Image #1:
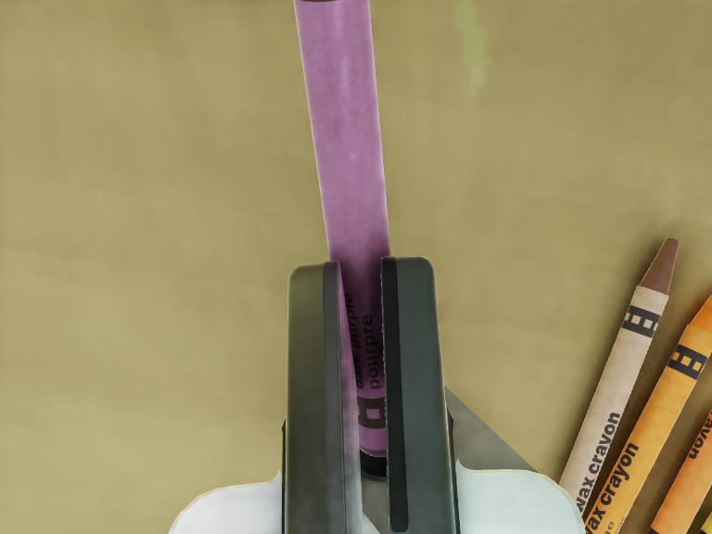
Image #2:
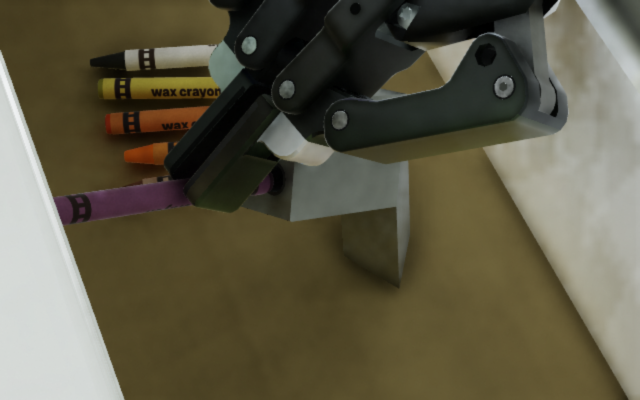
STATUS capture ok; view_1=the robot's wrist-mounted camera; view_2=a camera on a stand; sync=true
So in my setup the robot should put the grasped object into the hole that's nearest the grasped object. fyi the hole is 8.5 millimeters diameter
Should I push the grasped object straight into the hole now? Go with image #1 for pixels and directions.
Yes. It's lined up and straight, so push it straight in.
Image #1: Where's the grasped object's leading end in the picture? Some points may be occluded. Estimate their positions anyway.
[380, 439]
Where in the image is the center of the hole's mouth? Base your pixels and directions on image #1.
[383, 454]
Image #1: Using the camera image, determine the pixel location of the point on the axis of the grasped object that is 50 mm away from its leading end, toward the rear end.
[347, 145]
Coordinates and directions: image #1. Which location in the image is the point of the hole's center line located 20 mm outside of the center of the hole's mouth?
[374, 359]
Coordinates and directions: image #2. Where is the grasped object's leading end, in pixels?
[266, 180]
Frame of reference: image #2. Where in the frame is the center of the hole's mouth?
[273, 178]
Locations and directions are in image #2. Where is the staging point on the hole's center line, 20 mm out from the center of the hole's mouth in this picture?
[223, 183]
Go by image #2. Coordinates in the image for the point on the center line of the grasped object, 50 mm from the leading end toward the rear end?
[134, 200]
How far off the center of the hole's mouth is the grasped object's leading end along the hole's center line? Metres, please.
0.0028 m
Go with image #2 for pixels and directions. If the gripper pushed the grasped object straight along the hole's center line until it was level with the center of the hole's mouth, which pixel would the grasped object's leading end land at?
[272, 179]
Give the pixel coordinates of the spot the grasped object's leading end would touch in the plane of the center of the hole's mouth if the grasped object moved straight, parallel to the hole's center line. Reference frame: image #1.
[382, 452]
